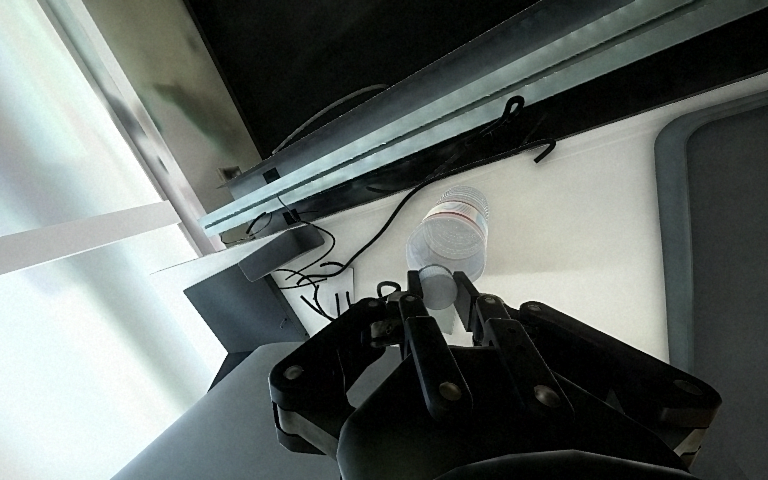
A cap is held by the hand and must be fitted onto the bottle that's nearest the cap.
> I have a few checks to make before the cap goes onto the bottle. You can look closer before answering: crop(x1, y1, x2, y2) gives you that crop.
crop(370, 220, 470, 320)
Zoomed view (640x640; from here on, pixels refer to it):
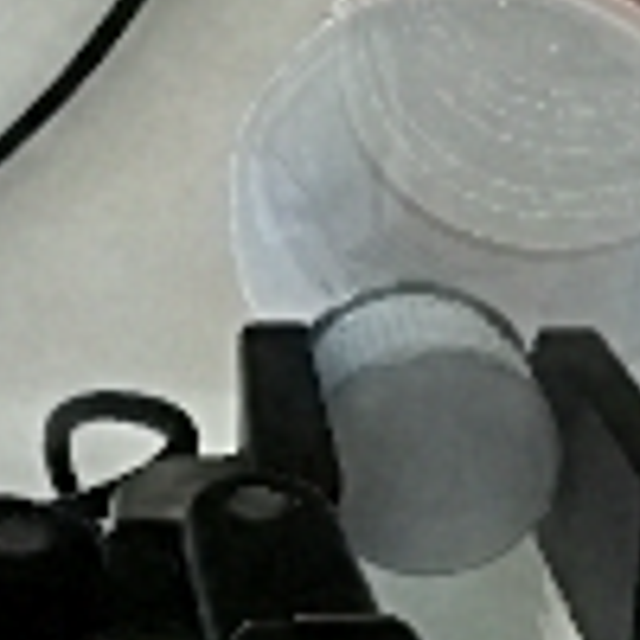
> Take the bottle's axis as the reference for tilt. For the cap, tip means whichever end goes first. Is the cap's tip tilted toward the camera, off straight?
No.
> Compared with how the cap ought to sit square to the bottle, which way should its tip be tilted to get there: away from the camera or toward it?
Toward it
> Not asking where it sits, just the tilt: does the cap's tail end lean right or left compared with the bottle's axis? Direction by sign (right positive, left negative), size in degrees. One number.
17
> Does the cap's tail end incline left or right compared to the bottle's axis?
Right
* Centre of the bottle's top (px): (421, 357)
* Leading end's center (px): (407, 396)
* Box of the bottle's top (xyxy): [320, 264, 528, 446]
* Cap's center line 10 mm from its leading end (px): (422, 437)
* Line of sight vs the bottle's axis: 33°
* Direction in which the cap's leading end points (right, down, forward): [0.04, -0.25, 0.97]
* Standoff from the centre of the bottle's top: 8 mm
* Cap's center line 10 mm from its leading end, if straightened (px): (387, 448)
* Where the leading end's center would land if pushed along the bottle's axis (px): (423, 357)
